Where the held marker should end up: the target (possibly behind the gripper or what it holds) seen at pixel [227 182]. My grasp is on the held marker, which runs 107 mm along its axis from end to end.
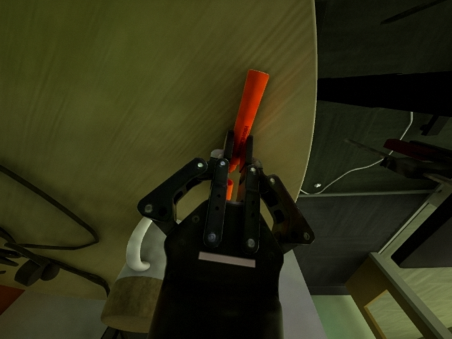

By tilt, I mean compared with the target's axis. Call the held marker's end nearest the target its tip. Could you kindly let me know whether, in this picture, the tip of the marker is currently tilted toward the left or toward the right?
The tip is tilted toward the left.
